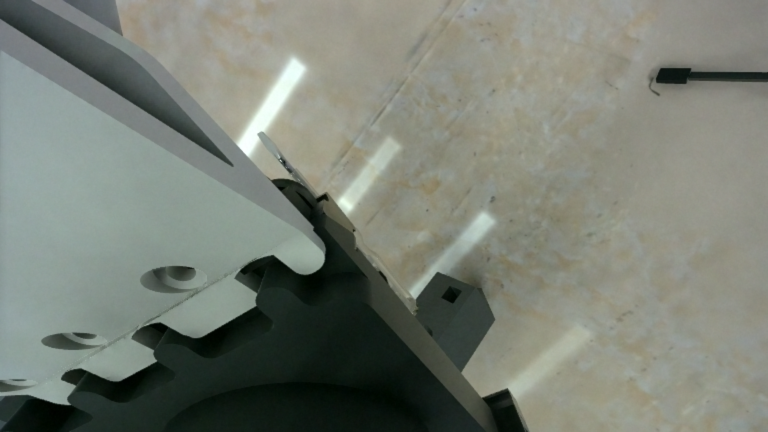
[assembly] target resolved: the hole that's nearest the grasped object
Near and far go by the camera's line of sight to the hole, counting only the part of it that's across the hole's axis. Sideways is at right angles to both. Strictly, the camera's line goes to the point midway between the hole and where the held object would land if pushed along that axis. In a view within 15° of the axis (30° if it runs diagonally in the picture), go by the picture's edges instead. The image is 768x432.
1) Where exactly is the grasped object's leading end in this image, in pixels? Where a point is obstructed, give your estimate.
(410, 311)
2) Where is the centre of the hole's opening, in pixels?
(421, 335)
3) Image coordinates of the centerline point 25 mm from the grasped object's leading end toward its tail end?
(391, 289)
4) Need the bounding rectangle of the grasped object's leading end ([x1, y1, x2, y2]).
[402, 302, 419, 320]
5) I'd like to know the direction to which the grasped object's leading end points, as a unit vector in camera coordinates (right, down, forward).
[0.50, 0.70, 0.51]
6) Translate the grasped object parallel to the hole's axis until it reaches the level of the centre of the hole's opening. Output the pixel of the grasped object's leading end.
(422, 325)
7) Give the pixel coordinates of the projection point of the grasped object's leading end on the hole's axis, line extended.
(409, 320)
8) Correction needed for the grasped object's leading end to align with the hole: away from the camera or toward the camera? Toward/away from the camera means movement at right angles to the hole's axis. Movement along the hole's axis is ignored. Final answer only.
toward
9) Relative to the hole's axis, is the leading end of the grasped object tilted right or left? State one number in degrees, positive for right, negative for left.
+0.5
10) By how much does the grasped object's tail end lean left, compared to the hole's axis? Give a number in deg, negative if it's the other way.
+0.5
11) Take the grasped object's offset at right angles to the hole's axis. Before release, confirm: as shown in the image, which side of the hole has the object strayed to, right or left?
Right
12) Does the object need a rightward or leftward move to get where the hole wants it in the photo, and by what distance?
Leftward, 4.7 mm
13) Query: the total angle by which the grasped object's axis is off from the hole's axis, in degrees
0.7
